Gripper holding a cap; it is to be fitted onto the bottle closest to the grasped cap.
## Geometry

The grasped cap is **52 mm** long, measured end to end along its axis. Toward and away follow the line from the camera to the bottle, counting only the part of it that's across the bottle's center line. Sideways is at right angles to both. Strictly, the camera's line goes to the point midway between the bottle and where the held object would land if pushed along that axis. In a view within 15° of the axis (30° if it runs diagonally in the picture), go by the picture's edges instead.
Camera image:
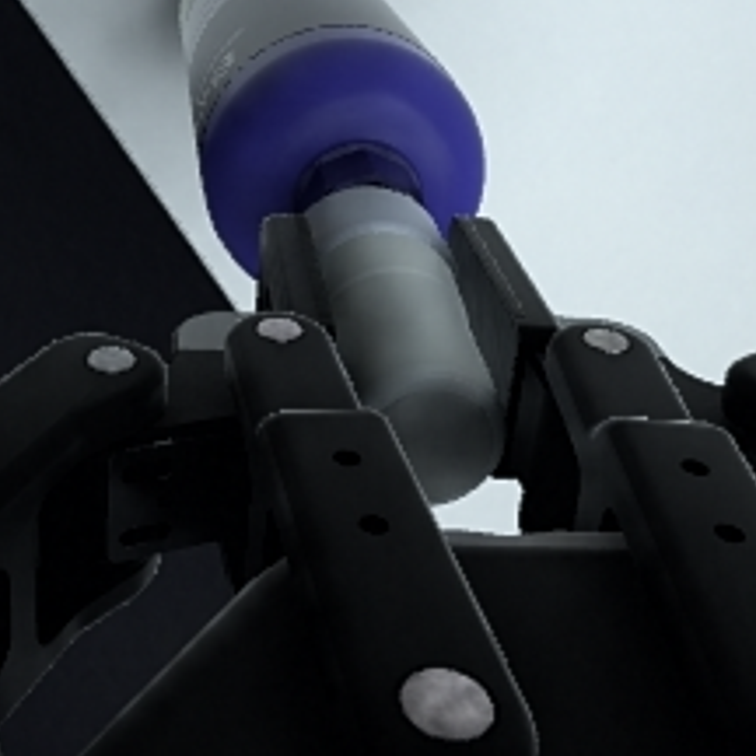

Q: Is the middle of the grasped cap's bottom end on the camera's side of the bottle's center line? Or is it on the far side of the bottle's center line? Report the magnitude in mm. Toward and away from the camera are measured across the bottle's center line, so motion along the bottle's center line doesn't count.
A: 4 mm to the far side
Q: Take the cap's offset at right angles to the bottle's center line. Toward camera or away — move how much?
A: 4 mm toward the camera.
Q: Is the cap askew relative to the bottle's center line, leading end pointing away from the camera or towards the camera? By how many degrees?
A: 1° away
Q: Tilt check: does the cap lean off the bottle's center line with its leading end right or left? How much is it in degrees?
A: 1° right
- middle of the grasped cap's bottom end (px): [362, 260]
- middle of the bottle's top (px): [369, 231]
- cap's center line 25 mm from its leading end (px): [389, 336]
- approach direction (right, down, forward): [-0.07, -0.38, 0.92]
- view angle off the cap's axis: 26°
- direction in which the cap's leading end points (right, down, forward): [-0.05, -0.37, 0.93]
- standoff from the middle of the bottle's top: 1 mm
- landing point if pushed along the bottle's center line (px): [361, 258]
